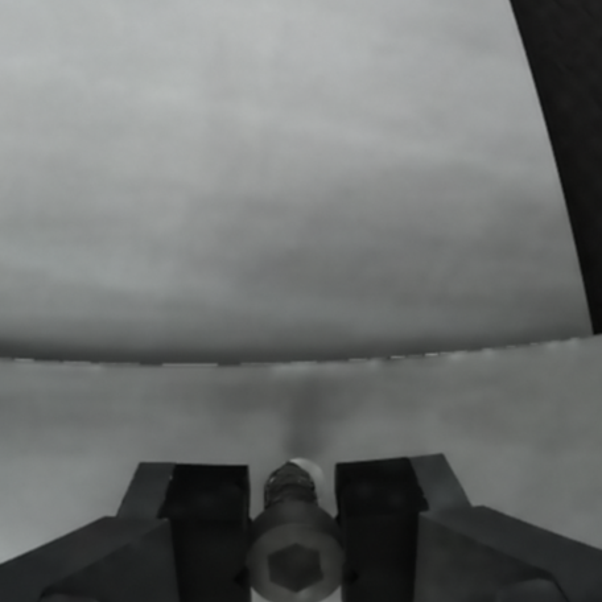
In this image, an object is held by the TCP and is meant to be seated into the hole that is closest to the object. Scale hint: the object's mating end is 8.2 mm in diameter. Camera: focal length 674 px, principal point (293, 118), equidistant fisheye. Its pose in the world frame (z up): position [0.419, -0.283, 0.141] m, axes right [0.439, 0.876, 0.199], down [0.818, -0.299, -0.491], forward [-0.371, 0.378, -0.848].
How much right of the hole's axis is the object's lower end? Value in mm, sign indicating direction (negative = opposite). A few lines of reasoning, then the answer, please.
Leading end at (289, 487), hole at (299, 483)
Gap along the axis ≈ 8.9 mm
Pushed straight in, it lands at (279, 486)
Its miss has a component of 19.6 px left
Scale that way ≈ 5.6 px/mm
Offset = 19.6 / 5.6 = 3.5 mm
So: -3.5

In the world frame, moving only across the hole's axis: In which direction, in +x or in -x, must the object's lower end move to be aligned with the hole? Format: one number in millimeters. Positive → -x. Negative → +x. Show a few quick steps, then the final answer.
Move right ≈ 3.5 mm, along [0.45, 0.89, 0.00]
Move down in the image ≈ -0.5 mm, along [0.89, -0.45, 0.00]
x: 3.5 × 0.45 + -0.5 × 0.89 = 1.1 mm
So: -1.1

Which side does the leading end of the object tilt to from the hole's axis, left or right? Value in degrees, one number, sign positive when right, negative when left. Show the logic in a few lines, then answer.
Leading end at (289, 487)
20 mm back along its center line: (293, 540)
If it were straight, that would be at (318, 490)
The difference has a component of 22.2 px left
At about 7.27 px/mm, that's 22.2 / 7.27 = 3.1 mm
Its back end leans asin(3.1 / 20) = 9° that way, so its leading end points right
So: 9

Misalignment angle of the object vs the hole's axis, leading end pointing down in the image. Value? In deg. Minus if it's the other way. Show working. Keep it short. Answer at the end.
Leading end at (289, 487)
20 mm back along its center line: (293, 540)
If it were straight, that would be at (318, 490)
The difference has a component of 50.3 px down in the image
At about 7.01 px/mm, that's 50.3 / 7.01 = 7.2 mm
Its back end leans asin(7.2 / 20) = 21° that way, so its leading end points up in the image
So: -21

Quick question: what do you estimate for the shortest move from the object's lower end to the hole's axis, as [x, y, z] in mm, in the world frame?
[1.1, 3.4, 0.0]

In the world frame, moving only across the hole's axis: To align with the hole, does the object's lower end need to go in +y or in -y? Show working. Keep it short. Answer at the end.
Move right ≈ 3.5 mm, along [0.45, 0.89, 0.00]
Move down in the image ≈ -0.5 mm, along [0.89, -0.45, 0.00]
y: 3.5 × 0.89 + -0.5 × -0.45 = 3.3 mm
So: +y

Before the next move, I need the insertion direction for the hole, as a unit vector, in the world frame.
[0.00, 0.00, -1.00]

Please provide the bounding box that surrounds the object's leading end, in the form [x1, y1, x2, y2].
[263, 464, 314, 509]

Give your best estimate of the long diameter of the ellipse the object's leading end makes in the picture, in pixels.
51 px

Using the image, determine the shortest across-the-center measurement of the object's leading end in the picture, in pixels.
45 px

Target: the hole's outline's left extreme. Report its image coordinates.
(273, 483)

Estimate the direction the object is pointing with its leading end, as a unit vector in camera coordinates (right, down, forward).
[-0.03, 0.16, 0.99]

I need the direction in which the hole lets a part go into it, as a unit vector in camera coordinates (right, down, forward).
[-0.20, 0.49, 0.85]
